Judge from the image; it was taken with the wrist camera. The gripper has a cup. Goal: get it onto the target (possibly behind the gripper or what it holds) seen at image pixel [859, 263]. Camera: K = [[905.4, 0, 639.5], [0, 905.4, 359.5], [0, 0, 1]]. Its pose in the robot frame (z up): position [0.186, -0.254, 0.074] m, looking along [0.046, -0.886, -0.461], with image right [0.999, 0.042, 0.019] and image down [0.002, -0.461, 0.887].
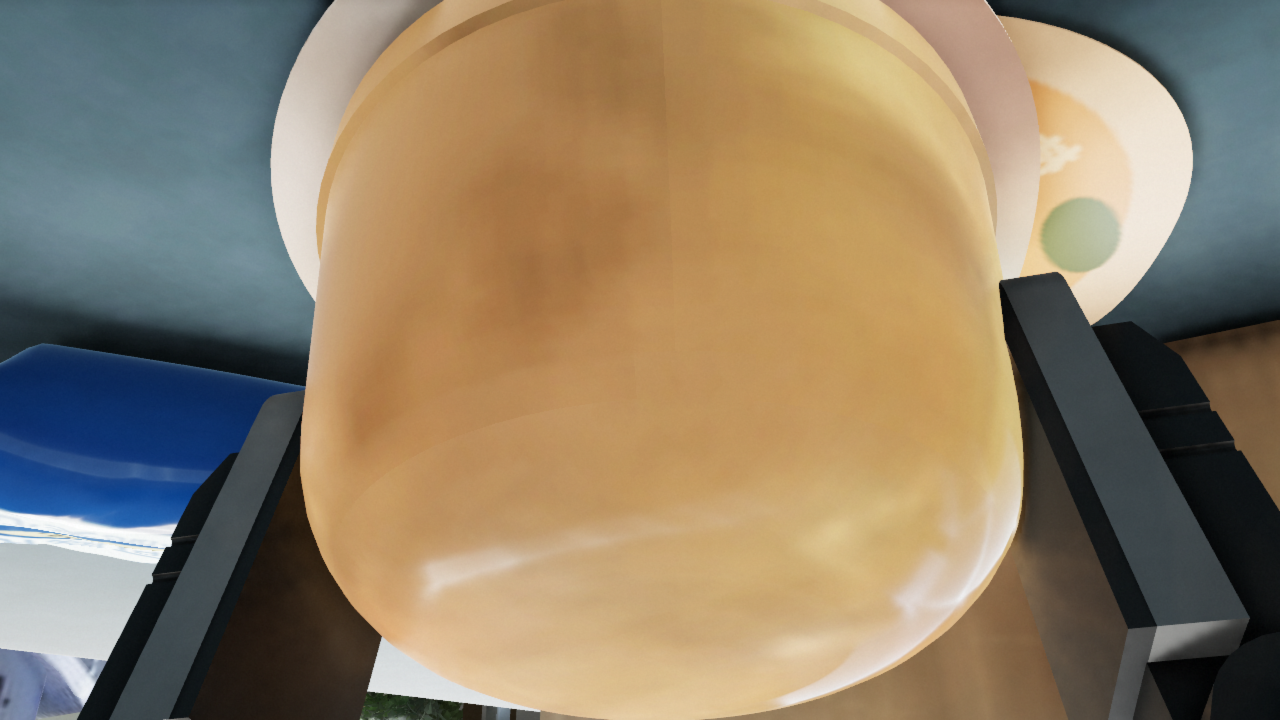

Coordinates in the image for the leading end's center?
[673, 251]
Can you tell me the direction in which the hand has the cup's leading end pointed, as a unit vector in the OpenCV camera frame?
[-0.01, -0.78, 0.63]
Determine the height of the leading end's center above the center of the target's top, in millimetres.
9.1 mm
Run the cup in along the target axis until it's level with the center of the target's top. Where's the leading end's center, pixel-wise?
[671, 192]
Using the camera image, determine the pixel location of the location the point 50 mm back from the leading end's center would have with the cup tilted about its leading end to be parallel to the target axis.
[692, 685]
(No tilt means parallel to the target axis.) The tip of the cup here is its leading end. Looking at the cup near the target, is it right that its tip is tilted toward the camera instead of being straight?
No
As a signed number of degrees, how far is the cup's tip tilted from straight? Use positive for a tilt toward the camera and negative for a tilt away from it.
-11°
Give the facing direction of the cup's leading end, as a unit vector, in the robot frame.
[0.01, -0.20, -0.98]
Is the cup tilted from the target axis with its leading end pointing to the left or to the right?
left
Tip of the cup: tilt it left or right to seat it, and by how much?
Right by 2°
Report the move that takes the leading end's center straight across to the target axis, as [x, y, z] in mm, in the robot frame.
[28.2, -15.9, 0.0]
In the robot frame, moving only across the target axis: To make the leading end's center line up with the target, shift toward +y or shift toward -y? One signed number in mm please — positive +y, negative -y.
-15.9
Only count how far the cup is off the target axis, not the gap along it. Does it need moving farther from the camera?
Yes.
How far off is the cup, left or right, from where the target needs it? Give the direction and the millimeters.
23.8 mm left
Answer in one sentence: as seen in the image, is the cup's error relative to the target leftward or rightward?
Its error is leftward.
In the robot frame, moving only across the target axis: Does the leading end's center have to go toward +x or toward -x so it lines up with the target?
+x
